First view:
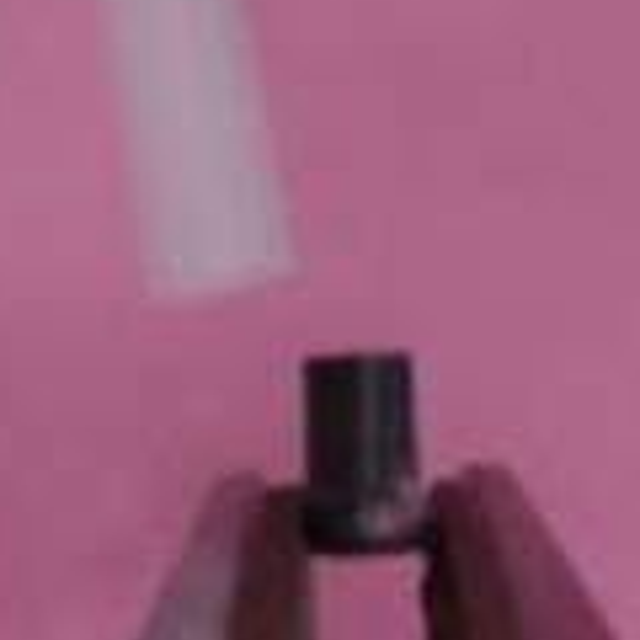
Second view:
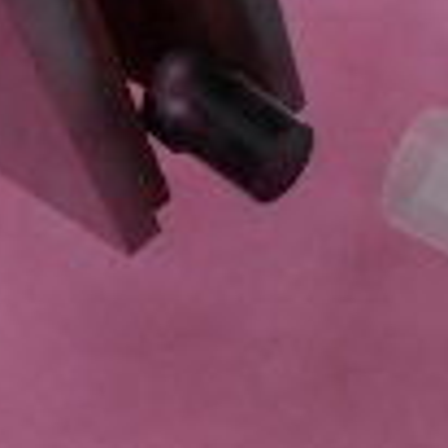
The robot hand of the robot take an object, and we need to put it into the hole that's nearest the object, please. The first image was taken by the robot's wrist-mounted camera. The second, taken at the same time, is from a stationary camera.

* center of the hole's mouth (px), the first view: (224, 282)
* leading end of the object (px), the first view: (356, 357)
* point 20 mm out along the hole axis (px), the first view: (286, 581)
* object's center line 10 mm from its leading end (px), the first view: (364, 518)
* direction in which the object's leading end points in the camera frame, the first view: [-0.05, -0.99, -0.15]
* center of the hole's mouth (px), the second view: (413, 163)
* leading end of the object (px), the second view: (283, 164)
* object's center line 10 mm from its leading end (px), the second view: (189, 97)
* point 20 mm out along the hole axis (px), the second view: (201, 61)
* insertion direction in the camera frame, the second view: [0.77, 0.34, -0.54]
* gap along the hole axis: 6.8 mm
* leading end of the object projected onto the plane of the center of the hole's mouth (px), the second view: (361, 203)
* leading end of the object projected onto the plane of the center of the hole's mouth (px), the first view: (334, 251)
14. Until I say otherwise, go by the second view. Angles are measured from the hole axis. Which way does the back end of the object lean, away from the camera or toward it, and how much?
Away from the camera, 4 degrees.
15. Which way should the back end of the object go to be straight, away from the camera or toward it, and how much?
Toward the camera, 4 degrees.
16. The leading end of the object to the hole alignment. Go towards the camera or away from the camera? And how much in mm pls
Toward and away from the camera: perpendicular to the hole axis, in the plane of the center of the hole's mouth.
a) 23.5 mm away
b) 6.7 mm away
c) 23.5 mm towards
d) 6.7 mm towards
b
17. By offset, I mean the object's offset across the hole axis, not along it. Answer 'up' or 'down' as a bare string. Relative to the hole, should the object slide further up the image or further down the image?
up
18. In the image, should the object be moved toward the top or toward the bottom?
Top
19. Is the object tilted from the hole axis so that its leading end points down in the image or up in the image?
down
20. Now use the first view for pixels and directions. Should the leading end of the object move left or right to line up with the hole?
left
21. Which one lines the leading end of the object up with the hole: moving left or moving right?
left
